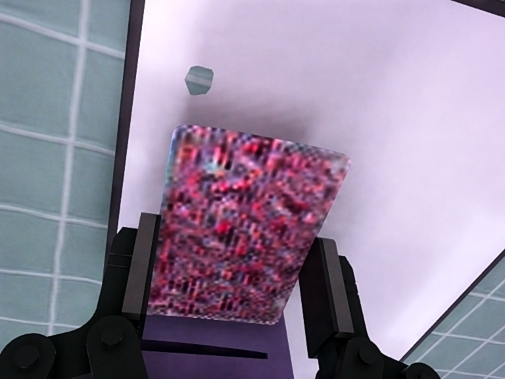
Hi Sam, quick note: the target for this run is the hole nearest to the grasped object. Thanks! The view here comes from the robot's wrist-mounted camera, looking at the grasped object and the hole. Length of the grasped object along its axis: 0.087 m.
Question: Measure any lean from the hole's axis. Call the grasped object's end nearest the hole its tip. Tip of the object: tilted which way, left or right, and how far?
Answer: 2° to the right

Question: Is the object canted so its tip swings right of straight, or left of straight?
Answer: Right

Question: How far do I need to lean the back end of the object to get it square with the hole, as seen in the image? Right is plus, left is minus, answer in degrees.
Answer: 2°

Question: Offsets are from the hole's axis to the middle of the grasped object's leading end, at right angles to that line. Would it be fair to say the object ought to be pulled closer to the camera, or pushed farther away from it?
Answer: pulled

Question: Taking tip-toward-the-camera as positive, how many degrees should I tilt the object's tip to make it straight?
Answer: -4 degrees

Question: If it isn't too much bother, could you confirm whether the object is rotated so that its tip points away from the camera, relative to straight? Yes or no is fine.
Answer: No

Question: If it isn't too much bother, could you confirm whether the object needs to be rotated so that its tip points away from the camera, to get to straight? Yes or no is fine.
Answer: Yes
